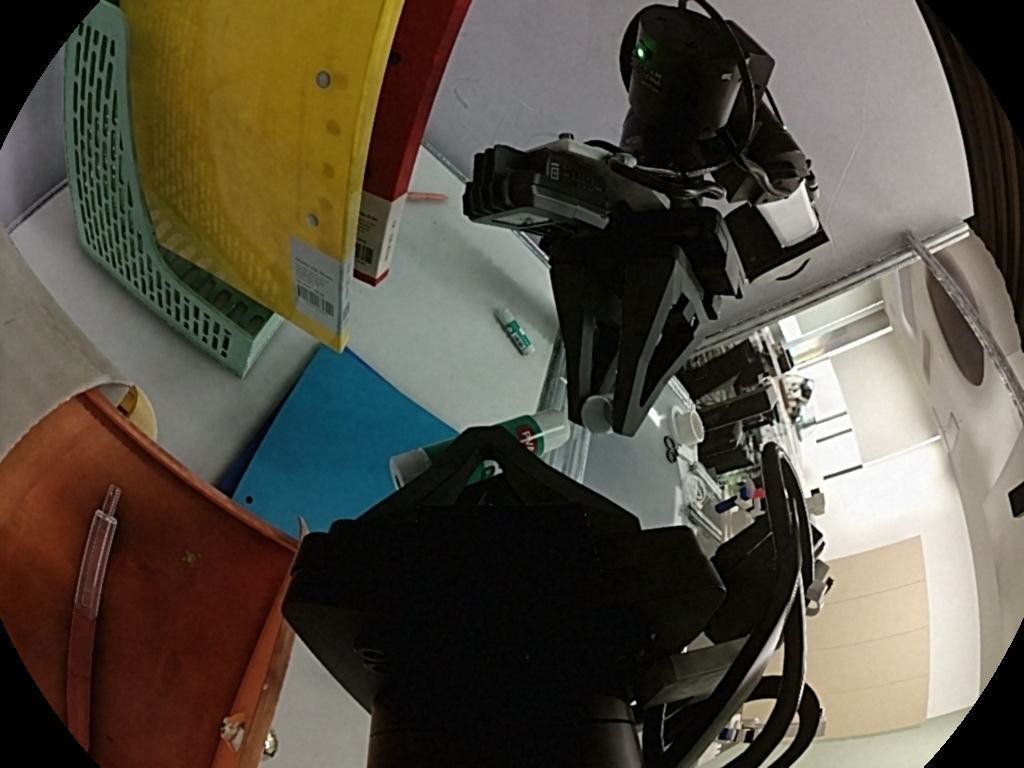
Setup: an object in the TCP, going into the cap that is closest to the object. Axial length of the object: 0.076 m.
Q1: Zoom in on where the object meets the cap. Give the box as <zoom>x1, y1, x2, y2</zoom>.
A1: <zoom>470, 340, 630, 500</zoom>
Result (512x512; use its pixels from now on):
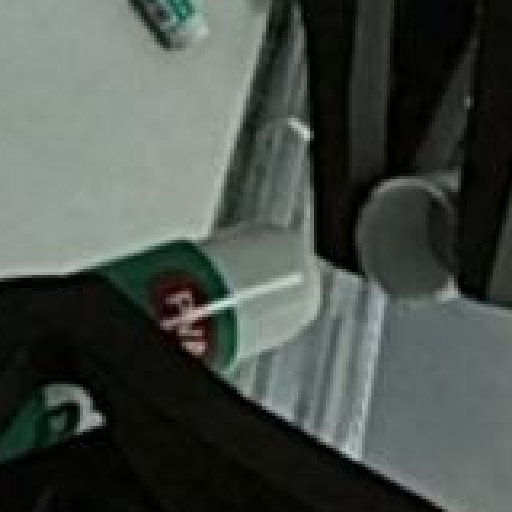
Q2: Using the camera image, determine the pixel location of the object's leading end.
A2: (286, 274)
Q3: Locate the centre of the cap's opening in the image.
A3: (408, 242)
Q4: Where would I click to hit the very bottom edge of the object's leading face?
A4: (303, 327)
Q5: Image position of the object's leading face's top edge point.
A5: (269, 221)
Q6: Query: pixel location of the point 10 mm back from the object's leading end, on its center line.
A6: (230, 295)
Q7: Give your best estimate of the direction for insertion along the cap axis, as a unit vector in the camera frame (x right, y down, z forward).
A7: [0.72, -0.06, 0.70]
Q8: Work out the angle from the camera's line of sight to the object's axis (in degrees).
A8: 54°
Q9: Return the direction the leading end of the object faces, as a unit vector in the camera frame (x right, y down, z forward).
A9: [0.83, -0.23, 0.51]
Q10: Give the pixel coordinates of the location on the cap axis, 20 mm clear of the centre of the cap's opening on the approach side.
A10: (328, 260)
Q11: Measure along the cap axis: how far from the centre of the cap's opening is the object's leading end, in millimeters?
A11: 20.1 mm
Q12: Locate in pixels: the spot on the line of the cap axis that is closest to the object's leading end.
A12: (327, 260)
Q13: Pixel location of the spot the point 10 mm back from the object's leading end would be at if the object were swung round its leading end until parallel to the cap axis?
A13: (239, 284)
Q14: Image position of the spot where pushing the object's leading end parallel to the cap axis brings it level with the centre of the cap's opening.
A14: (368, 255)
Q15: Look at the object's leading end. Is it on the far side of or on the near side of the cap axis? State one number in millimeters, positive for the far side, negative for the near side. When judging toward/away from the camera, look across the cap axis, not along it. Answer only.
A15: 7.8
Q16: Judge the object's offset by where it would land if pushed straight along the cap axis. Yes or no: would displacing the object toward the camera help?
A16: Yes
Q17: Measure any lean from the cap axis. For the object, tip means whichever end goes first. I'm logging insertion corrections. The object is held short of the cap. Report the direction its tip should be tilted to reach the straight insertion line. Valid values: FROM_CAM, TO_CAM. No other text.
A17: FROM_CAM
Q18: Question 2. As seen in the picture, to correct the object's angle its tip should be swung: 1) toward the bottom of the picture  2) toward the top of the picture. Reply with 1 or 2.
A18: 1
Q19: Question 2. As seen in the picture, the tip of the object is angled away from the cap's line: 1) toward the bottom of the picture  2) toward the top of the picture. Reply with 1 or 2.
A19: 2
